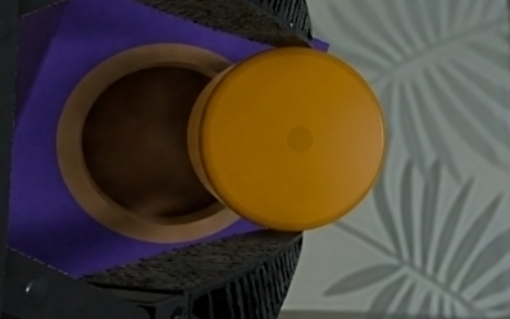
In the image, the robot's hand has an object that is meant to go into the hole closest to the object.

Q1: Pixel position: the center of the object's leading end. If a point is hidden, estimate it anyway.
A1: [273, 137]
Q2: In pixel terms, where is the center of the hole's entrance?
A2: [175, 143]
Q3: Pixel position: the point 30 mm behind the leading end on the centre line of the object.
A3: [294, 138]
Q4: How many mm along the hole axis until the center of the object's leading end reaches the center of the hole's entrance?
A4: Unclear when looking along the axis: about 7 to 33 mm. A look from the side would settle it.
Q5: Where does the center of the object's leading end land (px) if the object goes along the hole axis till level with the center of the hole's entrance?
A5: [262, 136]
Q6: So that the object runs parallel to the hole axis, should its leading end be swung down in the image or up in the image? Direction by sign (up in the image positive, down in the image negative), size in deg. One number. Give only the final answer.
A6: 0
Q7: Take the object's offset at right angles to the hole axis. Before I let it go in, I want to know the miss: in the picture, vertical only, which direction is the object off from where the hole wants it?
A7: Up
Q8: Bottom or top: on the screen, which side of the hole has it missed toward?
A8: top
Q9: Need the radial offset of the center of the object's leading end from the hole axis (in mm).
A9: 29 mm
